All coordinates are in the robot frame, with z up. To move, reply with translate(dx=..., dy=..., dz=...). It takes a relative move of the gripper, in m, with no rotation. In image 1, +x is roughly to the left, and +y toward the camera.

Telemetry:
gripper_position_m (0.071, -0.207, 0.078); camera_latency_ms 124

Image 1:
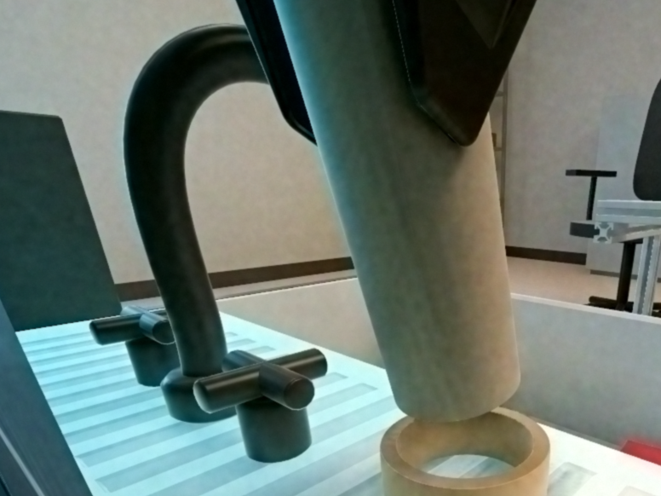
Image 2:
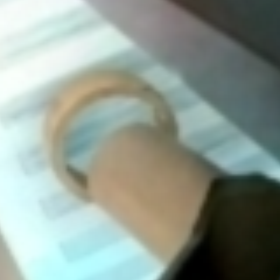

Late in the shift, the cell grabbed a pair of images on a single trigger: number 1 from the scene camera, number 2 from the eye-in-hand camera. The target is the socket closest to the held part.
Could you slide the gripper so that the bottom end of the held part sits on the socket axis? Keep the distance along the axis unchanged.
translate(dx=-0.002, dy=0.000, dz=0.000)
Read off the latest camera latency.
124 ms
